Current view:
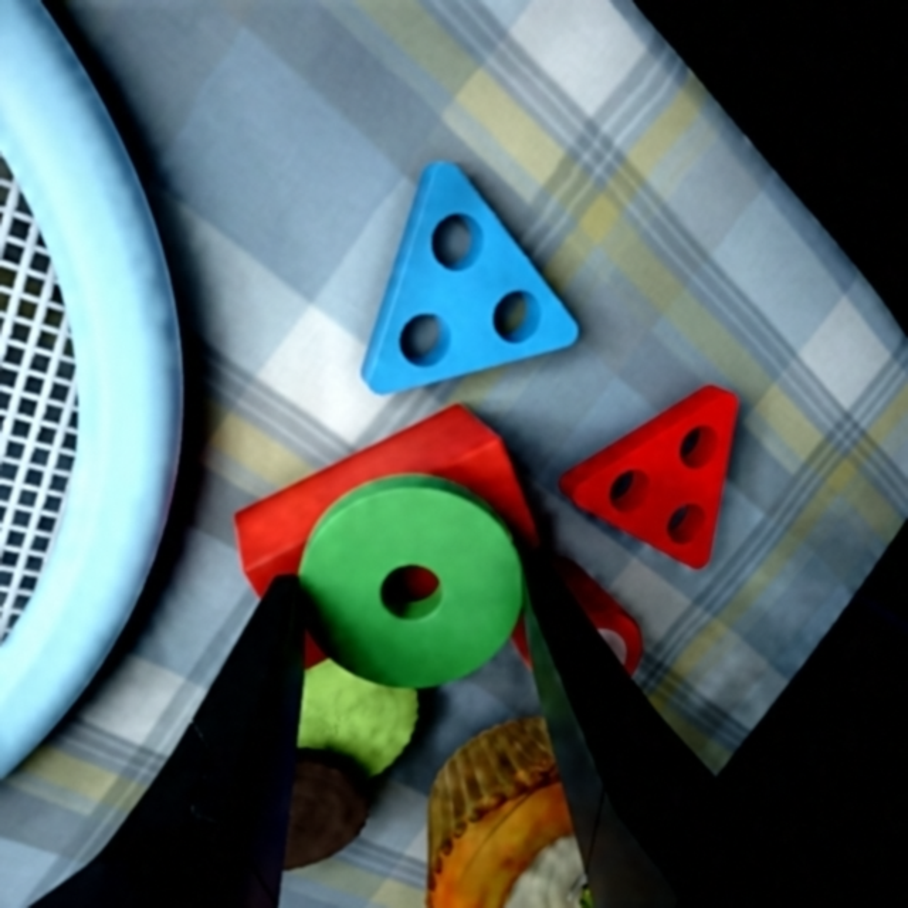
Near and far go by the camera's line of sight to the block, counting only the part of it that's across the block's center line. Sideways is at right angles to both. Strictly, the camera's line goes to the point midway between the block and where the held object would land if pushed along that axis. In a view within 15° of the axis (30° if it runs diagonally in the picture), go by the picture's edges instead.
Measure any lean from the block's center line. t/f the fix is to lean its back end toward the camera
false

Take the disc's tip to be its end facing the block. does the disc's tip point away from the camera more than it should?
yes

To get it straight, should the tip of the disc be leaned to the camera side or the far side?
Lean it 7.9° to the camera side.

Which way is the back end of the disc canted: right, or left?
It's canted left.

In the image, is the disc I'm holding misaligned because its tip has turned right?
Yes
